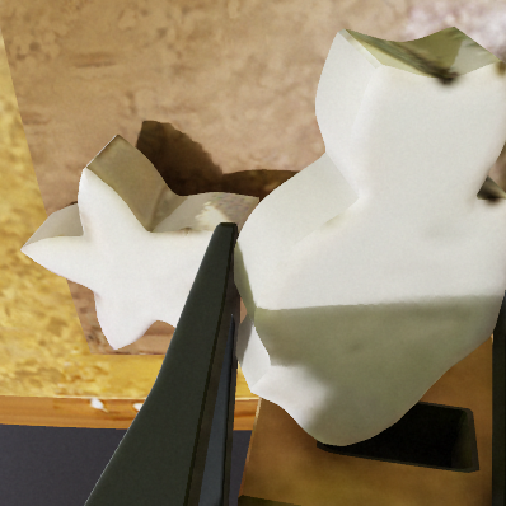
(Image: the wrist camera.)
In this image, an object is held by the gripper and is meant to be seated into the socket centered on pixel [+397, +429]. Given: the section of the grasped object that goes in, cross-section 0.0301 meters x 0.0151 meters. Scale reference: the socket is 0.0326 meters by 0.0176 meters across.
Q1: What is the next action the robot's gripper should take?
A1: Roll the object 25 deg clockwise, as seen from its rear end. Move the object 13.1 mm to the right and 6.2 mm away from the viewer. Then slide it straight in.
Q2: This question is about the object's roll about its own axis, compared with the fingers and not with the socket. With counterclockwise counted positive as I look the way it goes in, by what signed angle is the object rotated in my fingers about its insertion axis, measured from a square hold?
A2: 20°
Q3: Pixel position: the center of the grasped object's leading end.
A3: [335, 420]
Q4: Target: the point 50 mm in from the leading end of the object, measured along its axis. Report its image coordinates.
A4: [387, 223]
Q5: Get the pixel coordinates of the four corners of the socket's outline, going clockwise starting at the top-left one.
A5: [326, 388], [468, 410], [473, 470], [319, 448]
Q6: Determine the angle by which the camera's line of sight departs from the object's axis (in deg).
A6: 41 deg
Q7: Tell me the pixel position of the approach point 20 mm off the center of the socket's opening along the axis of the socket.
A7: [419, 363]
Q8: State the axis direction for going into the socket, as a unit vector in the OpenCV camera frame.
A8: [-0.21, 0.82, 0.53]
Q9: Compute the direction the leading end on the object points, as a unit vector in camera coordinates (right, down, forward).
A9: [-0.22, 0.81, 0.55]
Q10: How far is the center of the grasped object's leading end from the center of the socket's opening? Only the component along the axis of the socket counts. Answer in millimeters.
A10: 4.0 mm
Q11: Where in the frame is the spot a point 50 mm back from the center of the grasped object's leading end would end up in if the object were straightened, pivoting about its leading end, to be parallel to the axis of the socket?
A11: [384, 218]
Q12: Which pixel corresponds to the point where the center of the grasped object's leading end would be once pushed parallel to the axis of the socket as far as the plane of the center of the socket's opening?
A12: [332, 433]
